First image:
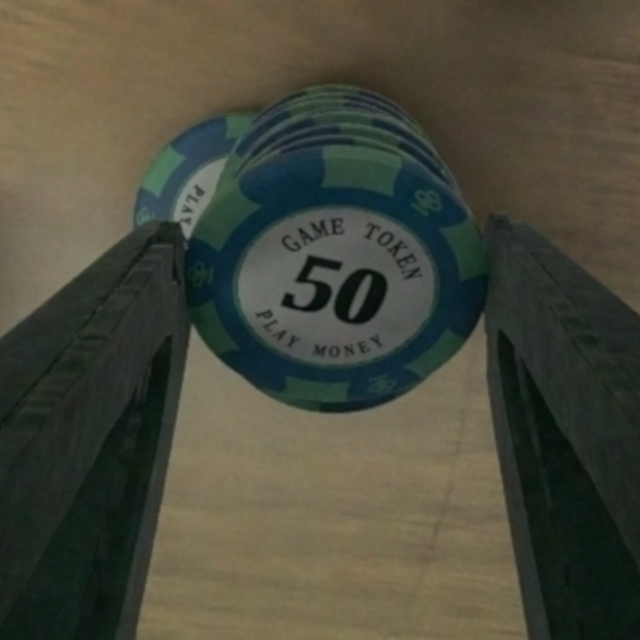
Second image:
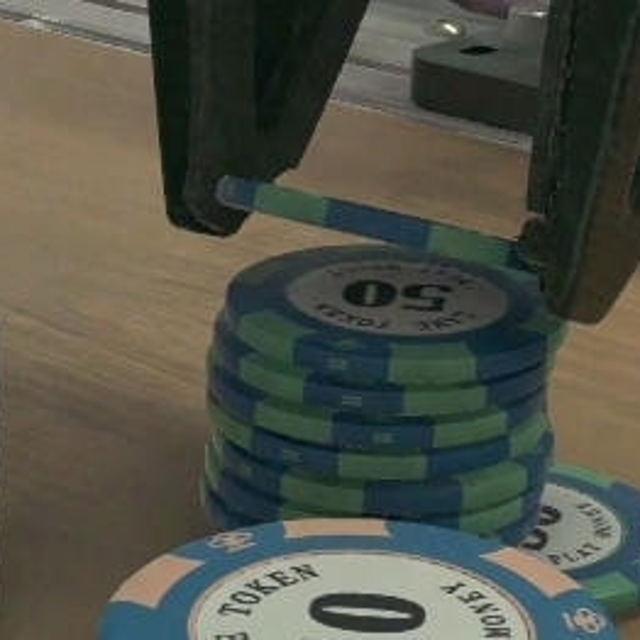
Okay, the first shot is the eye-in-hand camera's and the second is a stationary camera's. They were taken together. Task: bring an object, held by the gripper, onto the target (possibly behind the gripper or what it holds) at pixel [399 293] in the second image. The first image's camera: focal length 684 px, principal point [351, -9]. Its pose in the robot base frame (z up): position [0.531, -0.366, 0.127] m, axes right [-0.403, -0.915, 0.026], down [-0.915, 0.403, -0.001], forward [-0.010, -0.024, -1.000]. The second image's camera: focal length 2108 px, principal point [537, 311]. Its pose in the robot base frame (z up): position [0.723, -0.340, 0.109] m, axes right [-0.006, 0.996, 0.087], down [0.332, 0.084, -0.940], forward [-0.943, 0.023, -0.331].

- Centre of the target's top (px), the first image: [337, 278]
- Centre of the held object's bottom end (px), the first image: [336, 272]
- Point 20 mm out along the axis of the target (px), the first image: [338, 351]
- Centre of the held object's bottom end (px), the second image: [388, 242]
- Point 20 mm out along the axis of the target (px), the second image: [410, 126]
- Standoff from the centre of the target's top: 7.2 mm
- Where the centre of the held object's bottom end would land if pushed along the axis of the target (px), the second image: [384, 302]
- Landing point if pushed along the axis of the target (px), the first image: [336, 251]
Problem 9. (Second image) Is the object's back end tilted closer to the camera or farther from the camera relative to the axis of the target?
Farther
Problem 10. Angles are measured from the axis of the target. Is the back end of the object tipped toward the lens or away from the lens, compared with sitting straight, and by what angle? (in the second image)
Away from the lens, 17.9°
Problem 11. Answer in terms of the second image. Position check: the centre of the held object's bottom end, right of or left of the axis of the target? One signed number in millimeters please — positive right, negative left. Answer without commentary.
-1.6
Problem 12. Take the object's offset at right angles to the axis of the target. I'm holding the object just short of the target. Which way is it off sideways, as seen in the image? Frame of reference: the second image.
Left.
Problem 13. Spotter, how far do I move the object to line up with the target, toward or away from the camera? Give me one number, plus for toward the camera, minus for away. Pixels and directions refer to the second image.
-3.4 mm
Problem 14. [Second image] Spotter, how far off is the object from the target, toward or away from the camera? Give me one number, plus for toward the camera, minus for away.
+3.4 mm
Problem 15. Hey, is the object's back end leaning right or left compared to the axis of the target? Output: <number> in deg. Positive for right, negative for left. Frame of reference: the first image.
-0.5
